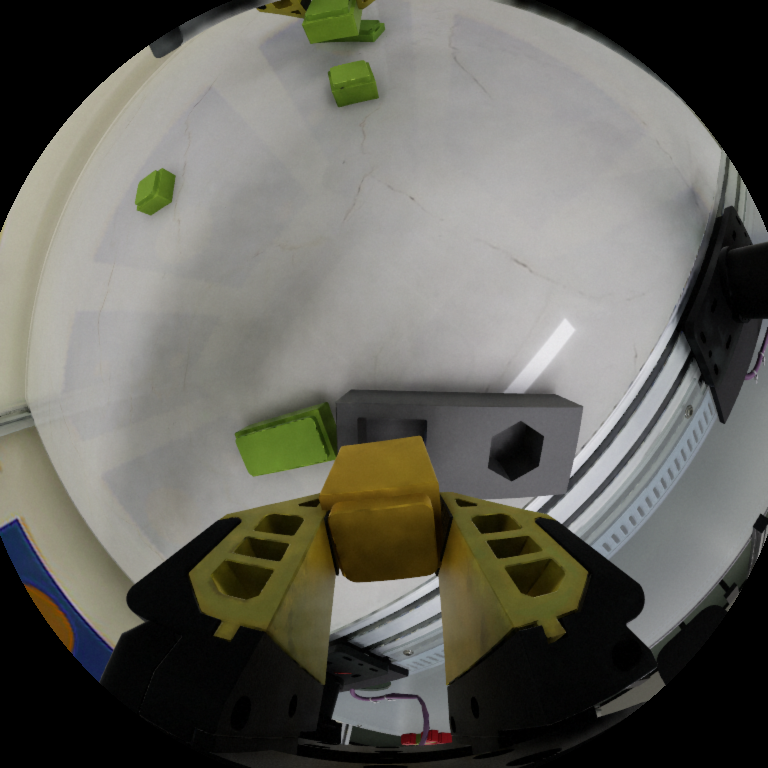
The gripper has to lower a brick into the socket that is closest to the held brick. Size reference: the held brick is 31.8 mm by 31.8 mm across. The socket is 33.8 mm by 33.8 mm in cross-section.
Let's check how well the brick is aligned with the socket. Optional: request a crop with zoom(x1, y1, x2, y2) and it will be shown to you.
zoom(300, 390, 500, 590)
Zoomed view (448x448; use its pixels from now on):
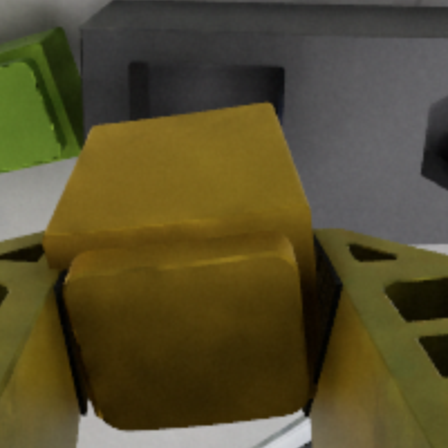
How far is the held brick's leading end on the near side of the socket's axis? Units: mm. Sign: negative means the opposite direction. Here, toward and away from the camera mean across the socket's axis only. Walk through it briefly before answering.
Leading end at x=194, y=196, socket at x=205, y=137
Gap along the axis ≈ 29.2 mm
Pushed straight in, it lands at x=207, y=135
Its miss has a component of 2.4 px to the near side
Scale that way ≈ 4.15 px/mm
Offset = 2.4 / 4.15 = 0.6 mm
Answer: 0.6
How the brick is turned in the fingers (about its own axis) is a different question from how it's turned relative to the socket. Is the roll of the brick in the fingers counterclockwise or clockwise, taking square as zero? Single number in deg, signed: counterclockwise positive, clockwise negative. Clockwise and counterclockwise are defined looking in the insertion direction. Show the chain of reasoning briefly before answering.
Across its leading end, its midline runs from x=106, y=206 to x=282, y=183
Square in the fingers, that would run from x=105, y=193 to x=282, y=196
So it's rolled about 10° counterclockwise
Answer: 10
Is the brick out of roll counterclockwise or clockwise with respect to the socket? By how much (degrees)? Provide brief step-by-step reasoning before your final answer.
Across its leading end, its midline runs from x=106, y=206 to x=282, y=183
Matched to the socket, that would run from x=105, y=194 to x=282, y=196
So it's rolled about 9° counterclockwise
Answer: counterclockwise, 9°
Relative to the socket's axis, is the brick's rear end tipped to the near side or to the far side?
near side
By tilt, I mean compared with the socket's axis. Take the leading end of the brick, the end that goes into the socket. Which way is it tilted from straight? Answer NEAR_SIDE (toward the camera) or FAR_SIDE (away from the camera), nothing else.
FAR_SIDE
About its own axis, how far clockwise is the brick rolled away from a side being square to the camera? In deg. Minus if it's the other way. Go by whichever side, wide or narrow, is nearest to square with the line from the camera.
-9
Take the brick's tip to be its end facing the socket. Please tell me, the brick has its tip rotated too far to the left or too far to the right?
Too far to the left.
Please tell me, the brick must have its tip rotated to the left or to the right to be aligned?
To the right.
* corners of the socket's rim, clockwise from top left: x=128, y=61, x=285, y=66, x=277, y=206, x=131, y=199
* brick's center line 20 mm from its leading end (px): x=193, y=254
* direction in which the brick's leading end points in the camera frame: [0.01, -0.13, 0.99]
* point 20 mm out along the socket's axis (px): x=196, y=176
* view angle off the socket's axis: 23°
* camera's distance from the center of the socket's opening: 14.2 cm
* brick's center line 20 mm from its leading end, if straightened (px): x=180, y=256
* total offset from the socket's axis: 0.7 mm
